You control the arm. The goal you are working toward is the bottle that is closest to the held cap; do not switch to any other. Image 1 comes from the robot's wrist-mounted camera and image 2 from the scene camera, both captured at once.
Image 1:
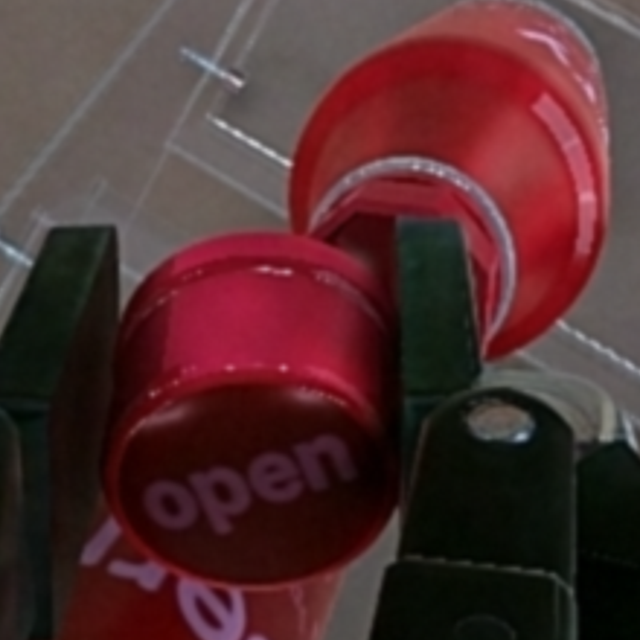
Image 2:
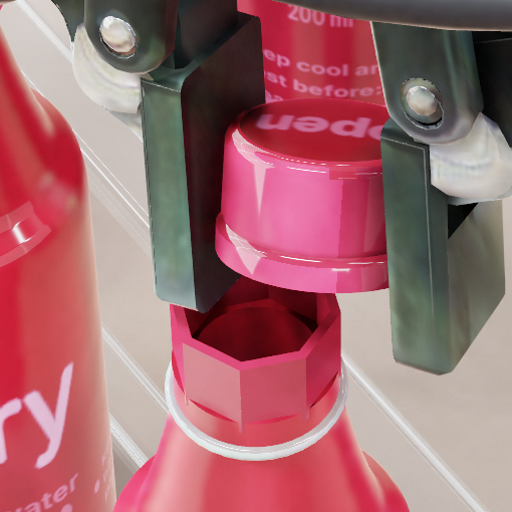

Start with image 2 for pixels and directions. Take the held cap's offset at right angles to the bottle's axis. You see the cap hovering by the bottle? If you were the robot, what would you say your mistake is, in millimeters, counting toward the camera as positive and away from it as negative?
+4.0 mm
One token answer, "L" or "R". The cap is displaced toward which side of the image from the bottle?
R
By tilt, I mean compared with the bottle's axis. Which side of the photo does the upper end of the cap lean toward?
The right.
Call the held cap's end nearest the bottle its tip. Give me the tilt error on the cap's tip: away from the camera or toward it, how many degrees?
Toward the camera, 28.2°
